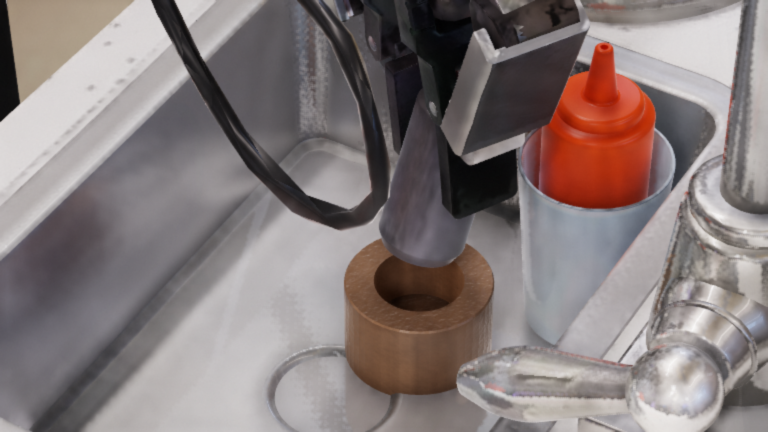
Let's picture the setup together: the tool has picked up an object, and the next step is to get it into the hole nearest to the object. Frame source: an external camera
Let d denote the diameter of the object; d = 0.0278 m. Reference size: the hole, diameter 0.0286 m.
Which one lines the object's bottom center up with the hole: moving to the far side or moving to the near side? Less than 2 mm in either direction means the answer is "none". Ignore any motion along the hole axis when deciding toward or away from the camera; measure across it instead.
Near side
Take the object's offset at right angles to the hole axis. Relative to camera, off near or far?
Far
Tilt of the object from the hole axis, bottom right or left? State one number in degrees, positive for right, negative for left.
-14
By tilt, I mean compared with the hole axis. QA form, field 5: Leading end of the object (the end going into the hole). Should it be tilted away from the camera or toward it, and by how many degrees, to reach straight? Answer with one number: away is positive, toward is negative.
10°
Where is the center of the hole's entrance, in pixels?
x=419, y=280
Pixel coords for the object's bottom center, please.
x=418, y=245
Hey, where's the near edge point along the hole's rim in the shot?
x=418, y=311
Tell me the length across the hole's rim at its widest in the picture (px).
90 px
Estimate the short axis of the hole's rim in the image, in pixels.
61 px
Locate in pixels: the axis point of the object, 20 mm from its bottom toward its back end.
x=434, y=192
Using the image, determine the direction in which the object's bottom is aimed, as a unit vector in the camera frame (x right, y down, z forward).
[-0.25, 0.83, 0.50]
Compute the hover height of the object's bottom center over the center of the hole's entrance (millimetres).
10.6 mm
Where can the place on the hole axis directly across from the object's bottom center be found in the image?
x=419, y=255
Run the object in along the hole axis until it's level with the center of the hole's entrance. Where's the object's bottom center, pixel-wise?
x=417, y=270
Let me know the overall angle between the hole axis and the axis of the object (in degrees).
17°
